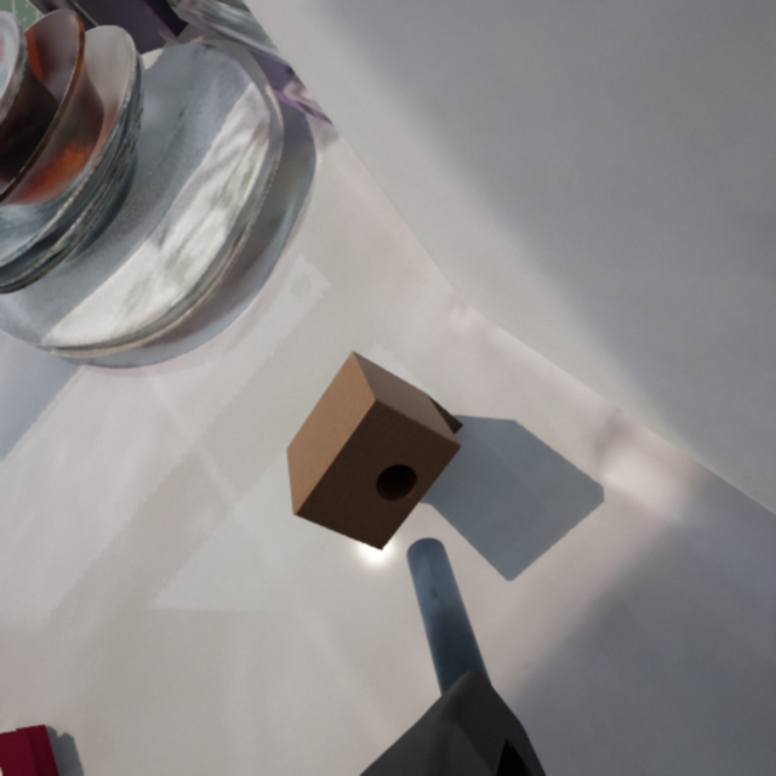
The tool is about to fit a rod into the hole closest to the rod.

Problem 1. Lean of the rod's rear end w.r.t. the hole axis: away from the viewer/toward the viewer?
away
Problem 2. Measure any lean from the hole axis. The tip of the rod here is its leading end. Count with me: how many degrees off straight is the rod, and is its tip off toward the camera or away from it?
4.4 degrees, toward the camera.
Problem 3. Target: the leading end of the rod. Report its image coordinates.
(424, 550)
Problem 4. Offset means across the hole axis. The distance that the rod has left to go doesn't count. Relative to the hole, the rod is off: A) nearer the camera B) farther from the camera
B
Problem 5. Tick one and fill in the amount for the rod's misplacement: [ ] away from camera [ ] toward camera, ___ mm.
Away from camera, 9.1 mm
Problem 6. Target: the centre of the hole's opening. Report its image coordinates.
(396, 483)
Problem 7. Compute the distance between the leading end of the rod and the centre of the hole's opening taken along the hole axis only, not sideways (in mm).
18.6 mm
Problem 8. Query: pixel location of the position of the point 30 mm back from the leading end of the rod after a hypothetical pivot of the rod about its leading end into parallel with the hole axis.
(464, 646)
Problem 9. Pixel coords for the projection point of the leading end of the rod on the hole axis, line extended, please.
(414, 524)
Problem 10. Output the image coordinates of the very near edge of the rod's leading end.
(419, 537)
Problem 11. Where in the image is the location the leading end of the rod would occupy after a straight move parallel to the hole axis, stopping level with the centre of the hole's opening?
(407, 506)
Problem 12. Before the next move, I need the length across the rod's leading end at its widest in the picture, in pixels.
40 px
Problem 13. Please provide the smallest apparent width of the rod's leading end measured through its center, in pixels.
28 px
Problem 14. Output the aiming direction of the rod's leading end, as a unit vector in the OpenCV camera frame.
[-0.16, -0.49, 0.85]
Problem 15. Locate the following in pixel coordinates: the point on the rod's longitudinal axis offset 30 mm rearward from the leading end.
(456, 657)
